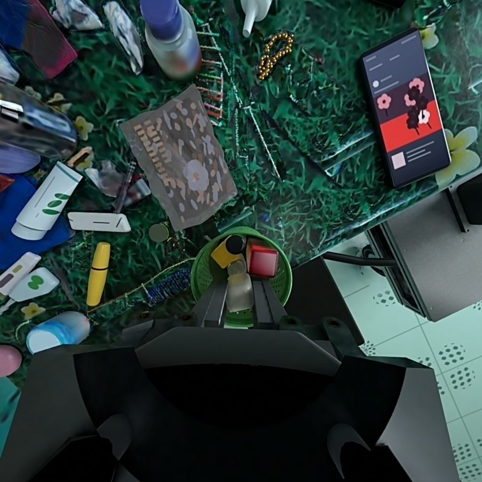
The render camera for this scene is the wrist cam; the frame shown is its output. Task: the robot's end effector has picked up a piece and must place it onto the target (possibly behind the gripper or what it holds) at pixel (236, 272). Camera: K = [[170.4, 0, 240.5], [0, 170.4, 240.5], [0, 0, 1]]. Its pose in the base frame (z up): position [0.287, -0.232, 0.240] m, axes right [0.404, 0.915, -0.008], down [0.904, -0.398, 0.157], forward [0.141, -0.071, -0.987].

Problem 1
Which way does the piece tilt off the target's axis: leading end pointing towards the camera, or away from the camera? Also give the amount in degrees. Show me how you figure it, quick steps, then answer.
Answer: Leading end at x=239, y=283
30 mm back along its center line: x=239, y=297
If it were straight, that would be at x=239, y=299
The difference has a component of 1.7 px towards the camera
At about 1.2 px/mm, that's 1.7 / 1.2 = 1.4 mm
Its tail end leans asin(1.4 / 30) = 3° that way, so its leading end points away from the camera
Answer: 3 deg away
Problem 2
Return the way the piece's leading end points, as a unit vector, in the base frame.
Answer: [0.04, -0.02, -1.00]
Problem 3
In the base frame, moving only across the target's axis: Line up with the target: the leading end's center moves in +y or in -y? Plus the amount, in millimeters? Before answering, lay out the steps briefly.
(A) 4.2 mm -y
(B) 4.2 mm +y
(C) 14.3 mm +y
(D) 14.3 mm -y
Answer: Move right ≈ -4.5 mm, along [0.47, 0.88, 0.00]
Move away from the camera ≈ 0.5 mm, along [0.88, -0.47, 0.00]
y: -4.5 × 0.88 + 0.5 × -0.47 = -4.2 mm
Answer: A
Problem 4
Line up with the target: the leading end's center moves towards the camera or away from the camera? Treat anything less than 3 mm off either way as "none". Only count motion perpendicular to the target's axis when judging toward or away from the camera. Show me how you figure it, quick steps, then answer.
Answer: Leading end at x=239, y=283, target at x=236, y=272
Gap along the axis ≈ 32.2 mm
Pushed straight on, it lands at x=240, y=272
Its miss has a component of 0.4 px towards the camera
Scale that way ≈ 0.84 px/mm
Offset = 0.4 / 0.84 = 0.5 mm
Answer: none
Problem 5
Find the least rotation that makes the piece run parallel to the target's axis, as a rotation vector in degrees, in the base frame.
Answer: [1, 2, 0]
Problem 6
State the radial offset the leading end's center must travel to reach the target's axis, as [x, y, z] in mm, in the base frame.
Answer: [-1.7, -4.2, 0.0]
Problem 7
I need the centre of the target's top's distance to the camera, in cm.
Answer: 19.8 cm
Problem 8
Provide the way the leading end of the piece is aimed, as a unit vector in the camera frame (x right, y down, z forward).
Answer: [0.01, -0.11, 0.99]
